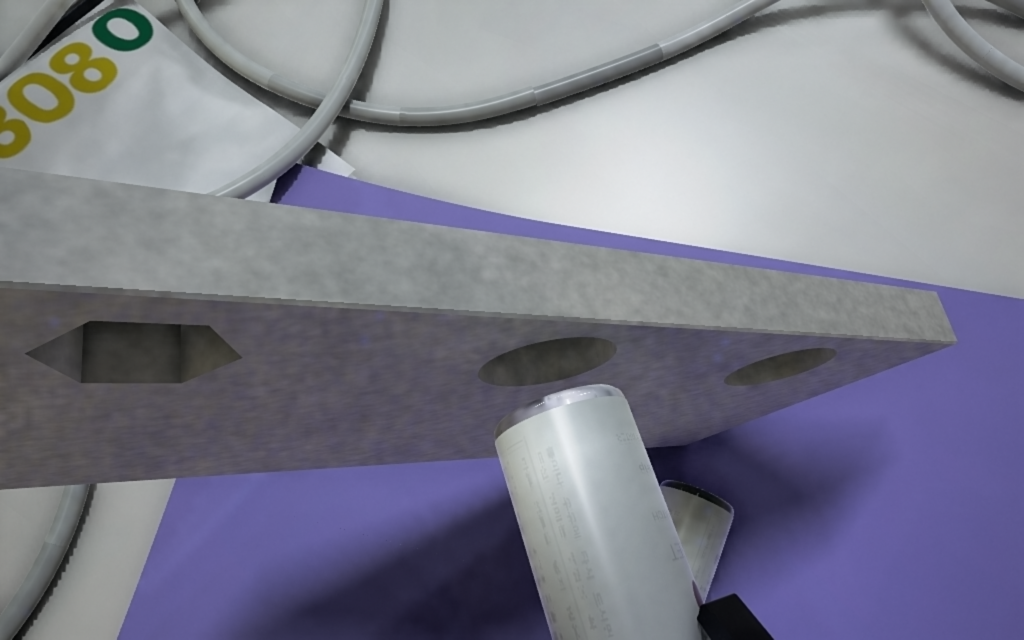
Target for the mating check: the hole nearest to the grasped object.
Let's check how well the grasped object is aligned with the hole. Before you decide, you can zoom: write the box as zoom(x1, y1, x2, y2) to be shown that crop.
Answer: zoom(330, 230, 740, 640)
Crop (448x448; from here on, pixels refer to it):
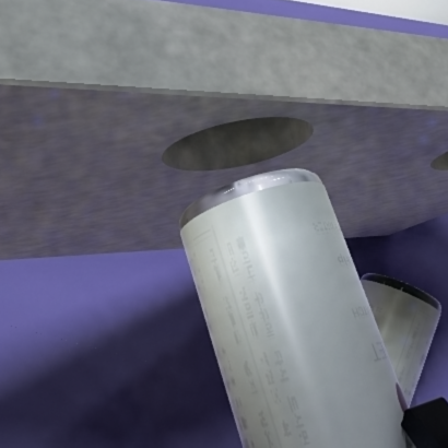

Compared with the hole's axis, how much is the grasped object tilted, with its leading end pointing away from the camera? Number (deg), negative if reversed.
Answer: +1

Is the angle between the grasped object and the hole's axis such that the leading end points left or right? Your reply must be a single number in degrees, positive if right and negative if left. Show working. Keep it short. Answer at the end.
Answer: Leading end at x=247, y=195
30 mm back along its center line: x=311, y=387
If it were straight, that would be at x=288, y=393
The difference has a component of 24.4 px right
At about 6.91 px/mm, that's 24.4 / 6.91 = 3.5 mm
Its back end leans asin(3.5 / 30) = 7° that way, so its leading end points left
Answer: -7

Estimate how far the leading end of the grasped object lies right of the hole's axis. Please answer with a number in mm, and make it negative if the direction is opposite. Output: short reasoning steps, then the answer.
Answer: Leading end at x=247, y=195, hole at x=237, y=146
Gap along the axis ≈ 8.1 mm
Pushed straight in, it lands at x=237, y=147
Its miss has a component of 0.5 px left
Scale that way ≈ 6.16 px/mm
Offset = 0.5 / 6.16 = 0.1 mm
Answer: -0.1

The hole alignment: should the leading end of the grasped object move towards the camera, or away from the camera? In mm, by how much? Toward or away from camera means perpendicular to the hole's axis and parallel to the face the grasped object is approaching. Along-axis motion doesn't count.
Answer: towards, 0.6 mm

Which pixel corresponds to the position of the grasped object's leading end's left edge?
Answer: x=177, y=217

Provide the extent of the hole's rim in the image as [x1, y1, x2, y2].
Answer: [161, 116, 313, 170]

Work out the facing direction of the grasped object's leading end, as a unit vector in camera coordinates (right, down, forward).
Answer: [-0.29, -0.88, 0.38]
